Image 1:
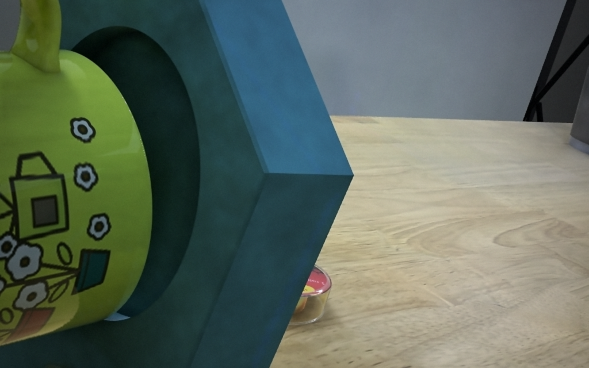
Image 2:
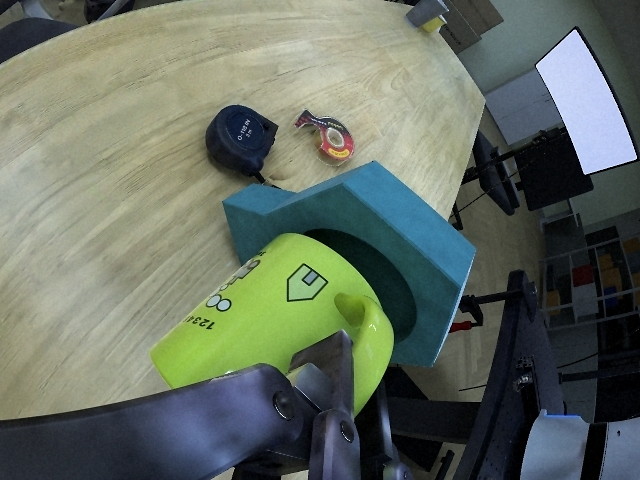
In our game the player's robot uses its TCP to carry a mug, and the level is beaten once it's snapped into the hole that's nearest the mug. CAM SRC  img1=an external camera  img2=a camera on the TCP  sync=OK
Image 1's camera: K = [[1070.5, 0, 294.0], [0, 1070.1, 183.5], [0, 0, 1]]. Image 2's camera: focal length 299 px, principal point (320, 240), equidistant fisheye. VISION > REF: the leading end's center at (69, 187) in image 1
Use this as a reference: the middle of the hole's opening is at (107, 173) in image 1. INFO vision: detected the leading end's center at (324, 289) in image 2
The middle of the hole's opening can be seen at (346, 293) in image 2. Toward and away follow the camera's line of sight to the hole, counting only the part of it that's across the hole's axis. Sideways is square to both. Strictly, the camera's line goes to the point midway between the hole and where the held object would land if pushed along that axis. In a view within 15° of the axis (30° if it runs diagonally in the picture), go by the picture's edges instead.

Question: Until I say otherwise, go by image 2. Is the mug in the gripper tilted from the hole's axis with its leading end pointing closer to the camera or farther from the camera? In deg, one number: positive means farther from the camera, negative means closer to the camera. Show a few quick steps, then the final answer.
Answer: If it were straight, the mug would be seen about 57° from end-on
It's seen about 65° from end-on
Its rear end leans 65 - 57 = 8° farther from the camera, so its leading end points closer to the camera
So: -8
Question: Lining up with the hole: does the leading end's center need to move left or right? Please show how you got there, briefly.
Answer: Leading end at (324, 289), hole at (346, 293)
Gap along the axis ≈ 5.5 mm
Pushed straight in, it lands at (329, 283)
Its miss has a component of 19.7 px left
Scale that way ≈ 1.66 px/mm
Offset = 19.7 / 1.66 = 11.9 mm
So: right
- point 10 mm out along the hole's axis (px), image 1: (78, 172)
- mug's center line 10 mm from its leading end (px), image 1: (41, 191)
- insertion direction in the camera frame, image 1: [0.72, 0.01, 0.70]
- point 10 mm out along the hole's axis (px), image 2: (337, 304)
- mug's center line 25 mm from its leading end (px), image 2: (297, 318)
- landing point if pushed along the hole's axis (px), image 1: (85, 187)
